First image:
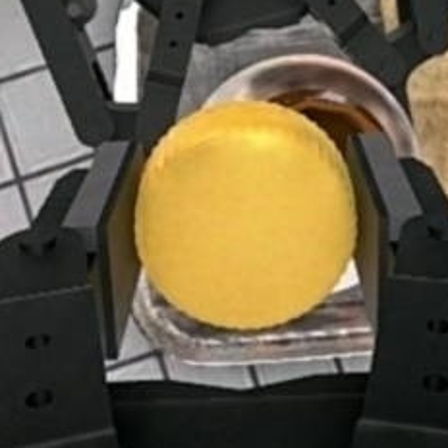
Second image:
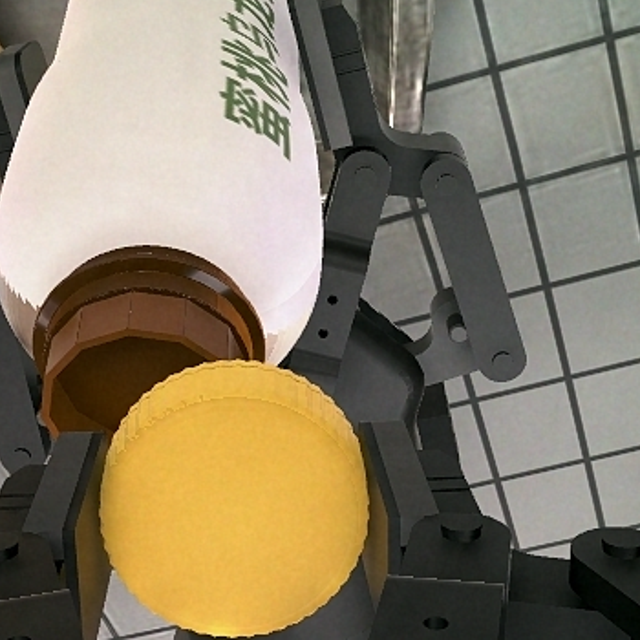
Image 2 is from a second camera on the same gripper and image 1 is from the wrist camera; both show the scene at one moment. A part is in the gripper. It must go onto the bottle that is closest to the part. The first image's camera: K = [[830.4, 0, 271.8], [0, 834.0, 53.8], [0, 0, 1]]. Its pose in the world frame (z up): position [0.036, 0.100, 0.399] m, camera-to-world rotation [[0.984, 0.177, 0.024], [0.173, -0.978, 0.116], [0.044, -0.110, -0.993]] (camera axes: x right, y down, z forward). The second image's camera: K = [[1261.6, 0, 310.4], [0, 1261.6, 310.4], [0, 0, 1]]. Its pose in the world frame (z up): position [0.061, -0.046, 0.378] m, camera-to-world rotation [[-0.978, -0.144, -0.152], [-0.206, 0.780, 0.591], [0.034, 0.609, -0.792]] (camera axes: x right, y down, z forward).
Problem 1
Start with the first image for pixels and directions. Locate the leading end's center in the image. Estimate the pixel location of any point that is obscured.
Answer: (246, 200)

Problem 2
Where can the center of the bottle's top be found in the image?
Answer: (318, 180)

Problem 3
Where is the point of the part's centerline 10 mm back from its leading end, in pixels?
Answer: (246, 225)

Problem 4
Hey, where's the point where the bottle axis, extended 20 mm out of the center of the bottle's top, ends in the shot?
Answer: (328, 184)

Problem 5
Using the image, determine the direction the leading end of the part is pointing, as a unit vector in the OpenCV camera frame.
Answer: [-0.03, -0.27, 0.96]

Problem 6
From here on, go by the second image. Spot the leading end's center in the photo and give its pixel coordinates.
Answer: (235, 482)

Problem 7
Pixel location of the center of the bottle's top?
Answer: (143, 409)

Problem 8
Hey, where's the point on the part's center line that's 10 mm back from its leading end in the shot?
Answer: (235, 510)

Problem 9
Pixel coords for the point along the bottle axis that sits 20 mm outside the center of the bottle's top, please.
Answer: (134, 497)

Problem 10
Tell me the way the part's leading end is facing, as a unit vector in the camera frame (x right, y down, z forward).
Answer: [-0.05, -0.27, 0.96]

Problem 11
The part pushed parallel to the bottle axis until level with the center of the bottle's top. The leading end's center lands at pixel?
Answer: (237, 397)

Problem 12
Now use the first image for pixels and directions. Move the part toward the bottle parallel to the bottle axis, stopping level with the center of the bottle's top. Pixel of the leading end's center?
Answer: (244, 194)

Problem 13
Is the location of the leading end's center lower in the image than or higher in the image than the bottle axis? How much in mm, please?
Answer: Lower, 2.9 mm

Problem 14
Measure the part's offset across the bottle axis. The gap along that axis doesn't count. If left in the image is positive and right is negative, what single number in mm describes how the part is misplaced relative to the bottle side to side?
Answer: +15.5 mm

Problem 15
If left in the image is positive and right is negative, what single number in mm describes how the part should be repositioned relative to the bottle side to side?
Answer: -15.5 mm

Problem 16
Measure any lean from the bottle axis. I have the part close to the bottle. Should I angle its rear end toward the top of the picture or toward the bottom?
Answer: Top

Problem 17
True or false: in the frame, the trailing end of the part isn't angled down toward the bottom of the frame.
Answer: False

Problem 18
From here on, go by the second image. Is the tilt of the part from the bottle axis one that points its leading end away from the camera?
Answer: Yes
